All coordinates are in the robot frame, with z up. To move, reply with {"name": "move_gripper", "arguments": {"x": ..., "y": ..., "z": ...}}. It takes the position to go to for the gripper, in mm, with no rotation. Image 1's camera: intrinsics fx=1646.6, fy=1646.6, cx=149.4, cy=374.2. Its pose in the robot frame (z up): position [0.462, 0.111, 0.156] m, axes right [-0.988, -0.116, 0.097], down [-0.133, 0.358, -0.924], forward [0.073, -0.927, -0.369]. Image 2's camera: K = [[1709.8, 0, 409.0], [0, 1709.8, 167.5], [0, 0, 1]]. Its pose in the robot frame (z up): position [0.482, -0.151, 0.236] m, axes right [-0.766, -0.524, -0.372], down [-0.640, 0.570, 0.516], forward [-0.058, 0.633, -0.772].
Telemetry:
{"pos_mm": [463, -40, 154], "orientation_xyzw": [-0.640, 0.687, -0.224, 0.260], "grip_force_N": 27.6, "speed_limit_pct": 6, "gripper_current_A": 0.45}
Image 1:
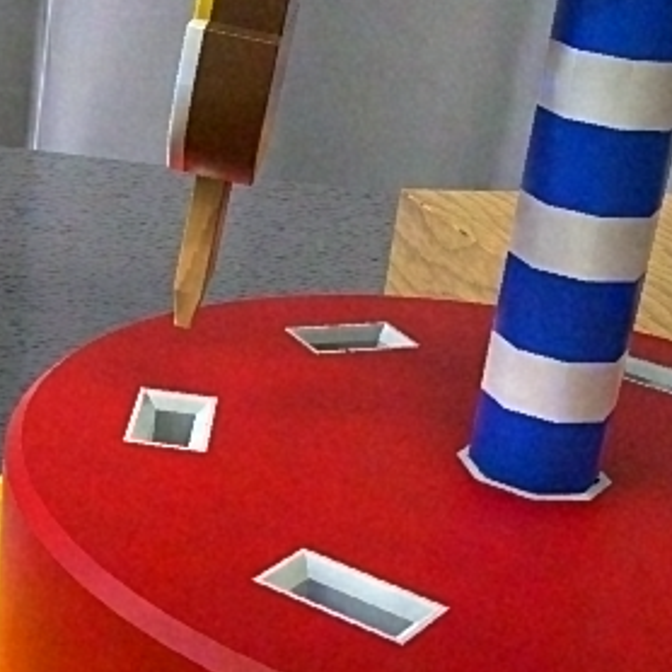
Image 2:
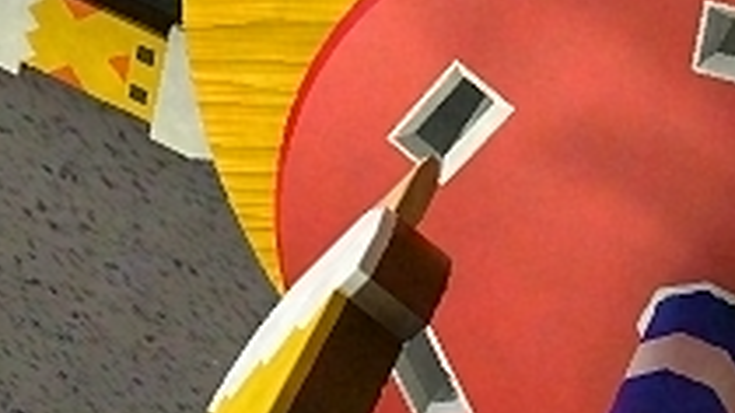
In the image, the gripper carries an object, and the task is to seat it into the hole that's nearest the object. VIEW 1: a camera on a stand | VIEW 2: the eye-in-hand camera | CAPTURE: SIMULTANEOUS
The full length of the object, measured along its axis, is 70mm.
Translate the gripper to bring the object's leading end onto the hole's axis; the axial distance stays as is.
{"name": "move_gripper", "arguments": {"x": 463, "y": -40, "z": 154}}
